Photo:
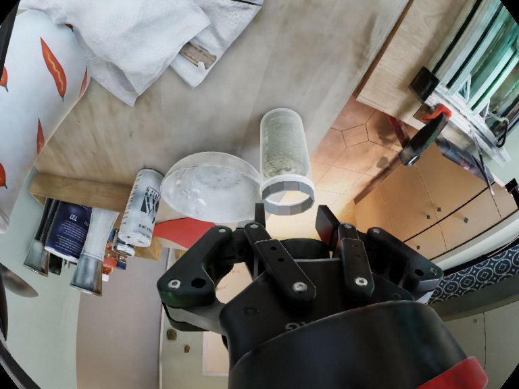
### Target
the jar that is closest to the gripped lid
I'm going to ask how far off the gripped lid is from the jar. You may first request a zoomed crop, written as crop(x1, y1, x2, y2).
crop(230, 140, 380, 290)
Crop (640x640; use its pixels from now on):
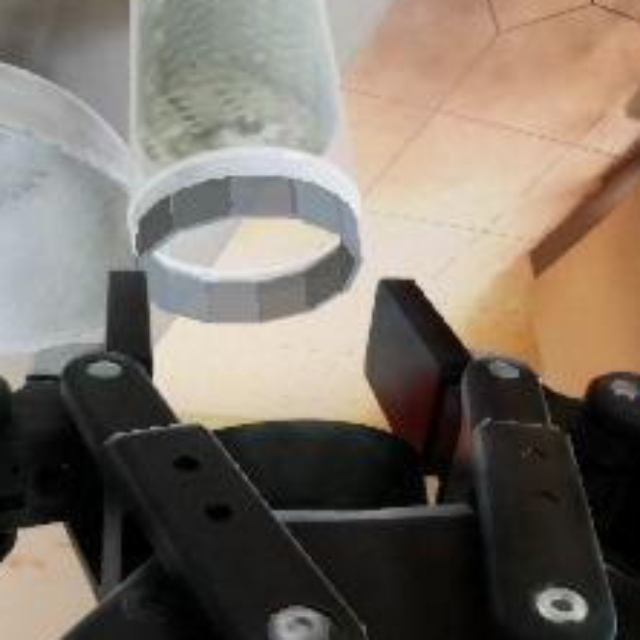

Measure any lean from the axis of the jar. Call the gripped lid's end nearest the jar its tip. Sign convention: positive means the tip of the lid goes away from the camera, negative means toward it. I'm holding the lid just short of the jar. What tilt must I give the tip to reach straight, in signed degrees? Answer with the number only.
-7.3

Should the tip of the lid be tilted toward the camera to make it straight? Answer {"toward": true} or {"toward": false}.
{"toward": true}

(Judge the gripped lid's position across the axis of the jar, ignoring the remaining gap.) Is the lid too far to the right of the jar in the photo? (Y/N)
Y

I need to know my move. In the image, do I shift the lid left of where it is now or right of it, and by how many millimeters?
Left of it, 2 mm

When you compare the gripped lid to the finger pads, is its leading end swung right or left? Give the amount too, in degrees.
Unclear from this view: somewhere between 8.0 degrees left and 22.0 degrees right. I'd look again from closer, or from another side.

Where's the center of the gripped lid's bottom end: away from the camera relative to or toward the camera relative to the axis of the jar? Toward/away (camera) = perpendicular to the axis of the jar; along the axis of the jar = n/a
Toward
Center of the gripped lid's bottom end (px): [274, 487]
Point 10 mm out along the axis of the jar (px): [251, 320]
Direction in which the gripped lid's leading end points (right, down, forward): [0.01, -0.77, 0.63]
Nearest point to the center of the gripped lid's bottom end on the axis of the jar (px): [261, 494]
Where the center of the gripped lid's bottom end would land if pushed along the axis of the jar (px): [259, 261]
